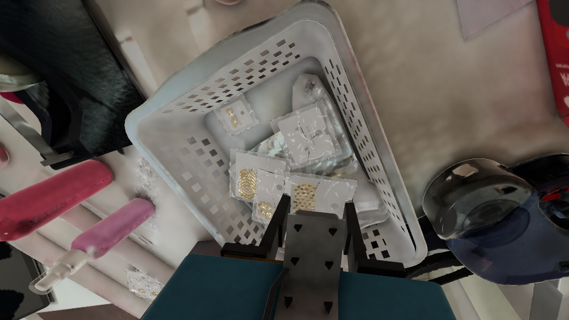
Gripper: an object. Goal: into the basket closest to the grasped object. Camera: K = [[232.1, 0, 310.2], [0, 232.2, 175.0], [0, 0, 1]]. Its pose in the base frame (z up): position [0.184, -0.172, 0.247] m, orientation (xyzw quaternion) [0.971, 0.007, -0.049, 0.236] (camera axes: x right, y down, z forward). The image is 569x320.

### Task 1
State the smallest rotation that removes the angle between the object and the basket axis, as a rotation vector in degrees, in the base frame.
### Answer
[-1, 1, 0]
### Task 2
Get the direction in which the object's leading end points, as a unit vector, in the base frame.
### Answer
[0.01, 0.01, -1.00]
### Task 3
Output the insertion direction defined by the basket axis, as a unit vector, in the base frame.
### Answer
[0.00, 0.00, -1.00]
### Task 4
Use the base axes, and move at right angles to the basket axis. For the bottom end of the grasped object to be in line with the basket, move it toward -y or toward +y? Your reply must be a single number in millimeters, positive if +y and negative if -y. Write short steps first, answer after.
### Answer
Move to the right ≈ -30.3 mm, along [0.98, -0.21, 0.00]
Move further from the camera ≈ 3.9 mm, along [-0.21, -0.98, 0.00]
y: -30.3 × -0.21 + 3.9 × -0.98 = 2.5 mm
Answer: 2.5
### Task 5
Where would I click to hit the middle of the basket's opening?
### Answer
[287, 197]
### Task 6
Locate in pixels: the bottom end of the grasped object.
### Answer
[320, 205]
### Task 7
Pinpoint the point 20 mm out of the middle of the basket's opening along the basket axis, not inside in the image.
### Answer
[283, 210]
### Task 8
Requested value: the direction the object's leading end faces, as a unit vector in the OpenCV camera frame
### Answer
[0.11, -0.47, 0.88]
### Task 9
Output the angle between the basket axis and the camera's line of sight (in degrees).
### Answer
35°
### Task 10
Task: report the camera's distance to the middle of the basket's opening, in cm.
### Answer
21.3 cm
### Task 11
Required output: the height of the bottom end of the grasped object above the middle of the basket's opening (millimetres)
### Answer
6.2 mm
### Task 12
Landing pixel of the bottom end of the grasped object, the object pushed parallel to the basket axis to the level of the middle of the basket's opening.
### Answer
[321, 201]
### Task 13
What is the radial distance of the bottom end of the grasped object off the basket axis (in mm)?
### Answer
30.6 mm
